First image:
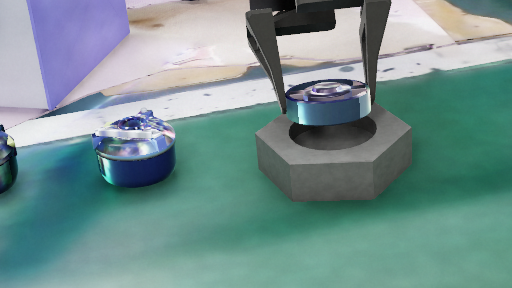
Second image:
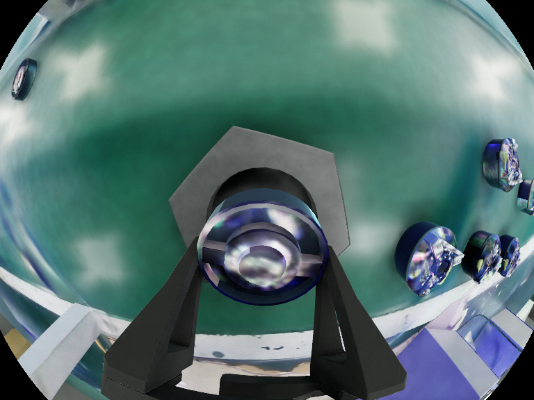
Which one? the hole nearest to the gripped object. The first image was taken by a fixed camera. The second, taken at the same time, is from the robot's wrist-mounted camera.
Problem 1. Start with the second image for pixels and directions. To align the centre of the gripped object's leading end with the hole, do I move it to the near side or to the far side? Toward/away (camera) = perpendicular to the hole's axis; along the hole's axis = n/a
near side

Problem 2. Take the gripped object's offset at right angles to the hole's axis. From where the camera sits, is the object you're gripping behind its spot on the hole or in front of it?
Behind

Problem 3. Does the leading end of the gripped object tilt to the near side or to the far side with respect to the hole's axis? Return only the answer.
near side

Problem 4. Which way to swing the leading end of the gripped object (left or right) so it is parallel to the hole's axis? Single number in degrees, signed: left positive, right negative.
1

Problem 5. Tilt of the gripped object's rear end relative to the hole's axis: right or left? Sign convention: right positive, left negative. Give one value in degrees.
-1
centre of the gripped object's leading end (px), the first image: (328, 113)
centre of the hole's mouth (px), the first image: (332, 129)
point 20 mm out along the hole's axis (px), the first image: (331, 106)
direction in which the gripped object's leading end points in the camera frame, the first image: [0.10, 0.94, 0.32]
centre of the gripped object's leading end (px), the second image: (263, 243)
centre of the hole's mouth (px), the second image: (261, 225)
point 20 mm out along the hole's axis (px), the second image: (261, 237)
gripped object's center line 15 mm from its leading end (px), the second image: (262, 259)
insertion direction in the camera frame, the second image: [-0.01, -0.20, 0.98]
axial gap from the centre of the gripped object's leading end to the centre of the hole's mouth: 10.3 mm
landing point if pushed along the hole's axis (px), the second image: (263, 236)
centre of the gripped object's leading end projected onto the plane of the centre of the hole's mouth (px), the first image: (329, 125)
